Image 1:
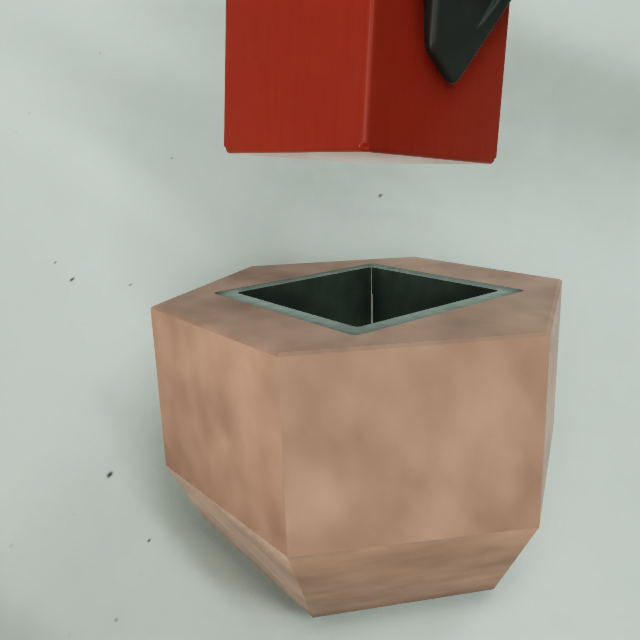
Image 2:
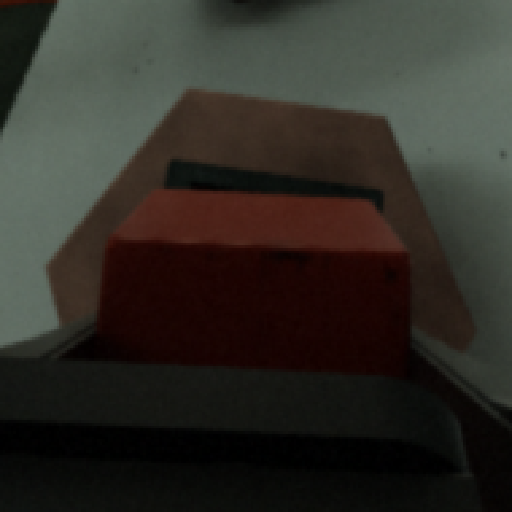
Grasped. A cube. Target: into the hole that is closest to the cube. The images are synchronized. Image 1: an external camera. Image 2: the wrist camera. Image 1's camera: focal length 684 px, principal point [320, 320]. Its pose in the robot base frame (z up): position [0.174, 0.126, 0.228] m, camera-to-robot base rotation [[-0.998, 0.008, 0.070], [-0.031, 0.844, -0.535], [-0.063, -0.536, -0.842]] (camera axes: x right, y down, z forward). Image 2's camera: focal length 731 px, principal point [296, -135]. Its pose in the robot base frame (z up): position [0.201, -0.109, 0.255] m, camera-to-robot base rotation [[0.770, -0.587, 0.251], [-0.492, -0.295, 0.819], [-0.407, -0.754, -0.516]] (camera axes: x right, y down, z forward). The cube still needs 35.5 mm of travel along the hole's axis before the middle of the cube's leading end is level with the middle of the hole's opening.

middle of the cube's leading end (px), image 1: [359, 158]
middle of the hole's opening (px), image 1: [365, 291]
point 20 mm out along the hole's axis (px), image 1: [364, 218]
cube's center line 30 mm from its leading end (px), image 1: [365, 35]
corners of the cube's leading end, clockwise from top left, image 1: [221, 153], [364, 151], [497, 164], [356, 163]
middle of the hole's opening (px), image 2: [260, 299]
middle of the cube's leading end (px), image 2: [255, 317]
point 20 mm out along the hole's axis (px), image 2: [259, 315]
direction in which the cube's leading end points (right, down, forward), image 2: [-0.03, 0.26, 0.96]
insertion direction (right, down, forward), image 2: [-0.04, 0.36, 0.93]
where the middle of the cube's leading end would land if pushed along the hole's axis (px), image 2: [257, 288]
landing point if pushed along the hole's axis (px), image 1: [361, 293]
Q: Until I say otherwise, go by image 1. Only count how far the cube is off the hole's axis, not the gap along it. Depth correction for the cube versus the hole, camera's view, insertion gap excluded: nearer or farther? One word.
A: farther
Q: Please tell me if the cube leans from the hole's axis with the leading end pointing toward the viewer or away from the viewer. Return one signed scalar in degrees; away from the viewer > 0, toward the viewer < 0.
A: -4
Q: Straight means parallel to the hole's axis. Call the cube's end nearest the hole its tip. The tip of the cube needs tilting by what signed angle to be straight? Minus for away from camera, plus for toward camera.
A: -4°
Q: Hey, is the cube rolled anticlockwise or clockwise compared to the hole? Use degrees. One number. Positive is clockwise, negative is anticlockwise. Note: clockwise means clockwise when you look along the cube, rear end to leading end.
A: -5
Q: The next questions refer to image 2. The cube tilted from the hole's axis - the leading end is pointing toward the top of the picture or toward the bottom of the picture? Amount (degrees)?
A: up, 6°
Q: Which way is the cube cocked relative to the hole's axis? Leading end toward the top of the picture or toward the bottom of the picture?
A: up
